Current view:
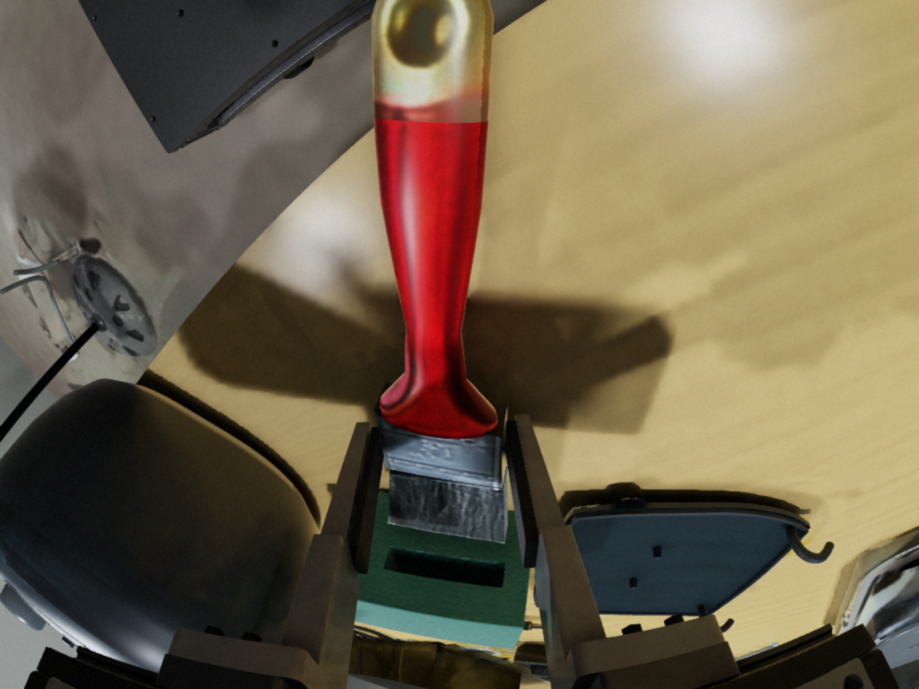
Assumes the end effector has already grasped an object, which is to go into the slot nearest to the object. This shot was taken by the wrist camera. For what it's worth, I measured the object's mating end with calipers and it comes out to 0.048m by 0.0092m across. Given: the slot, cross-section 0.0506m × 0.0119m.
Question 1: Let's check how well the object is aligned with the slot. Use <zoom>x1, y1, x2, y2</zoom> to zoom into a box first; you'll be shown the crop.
<zoom>180, 50, 750, 620</zoom>
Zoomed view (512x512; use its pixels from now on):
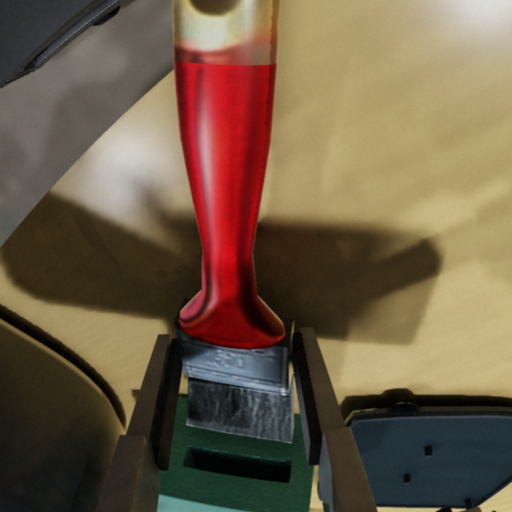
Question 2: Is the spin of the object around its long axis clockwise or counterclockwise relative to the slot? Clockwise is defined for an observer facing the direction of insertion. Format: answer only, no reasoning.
clockwise
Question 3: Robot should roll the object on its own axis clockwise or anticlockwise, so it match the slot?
anticlockwise
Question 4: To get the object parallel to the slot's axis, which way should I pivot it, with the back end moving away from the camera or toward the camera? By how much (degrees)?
away, 0.5 degrees
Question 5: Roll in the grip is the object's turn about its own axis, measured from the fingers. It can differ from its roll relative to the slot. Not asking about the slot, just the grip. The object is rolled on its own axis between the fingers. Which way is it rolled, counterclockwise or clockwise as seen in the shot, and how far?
Clockwise, 13.2°
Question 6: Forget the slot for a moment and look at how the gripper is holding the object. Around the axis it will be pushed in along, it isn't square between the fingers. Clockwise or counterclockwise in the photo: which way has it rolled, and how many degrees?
clockwise, 13.2 degrees
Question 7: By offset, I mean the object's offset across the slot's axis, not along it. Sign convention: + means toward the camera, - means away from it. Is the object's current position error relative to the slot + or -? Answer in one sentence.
The error is -.
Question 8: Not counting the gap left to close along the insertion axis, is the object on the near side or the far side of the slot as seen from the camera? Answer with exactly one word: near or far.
far
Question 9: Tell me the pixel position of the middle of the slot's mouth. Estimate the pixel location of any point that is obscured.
(237, 464)
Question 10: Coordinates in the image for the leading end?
(239, 426)
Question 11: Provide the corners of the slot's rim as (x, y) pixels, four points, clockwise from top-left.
(188, 444), (292, 460), (289, 483), (182, 466)
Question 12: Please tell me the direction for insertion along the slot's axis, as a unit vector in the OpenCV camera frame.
[0.02, 0.76, 0.65]
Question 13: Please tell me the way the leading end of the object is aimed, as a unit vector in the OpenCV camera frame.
[0.02, 0.76, 0.65]
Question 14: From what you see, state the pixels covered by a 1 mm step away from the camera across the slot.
1.9
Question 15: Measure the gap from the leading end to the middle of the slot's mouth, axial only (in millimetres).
18.1 mm
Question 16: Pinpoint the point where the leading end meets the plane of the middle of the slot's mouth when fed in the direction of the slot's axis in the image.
(241, 443)
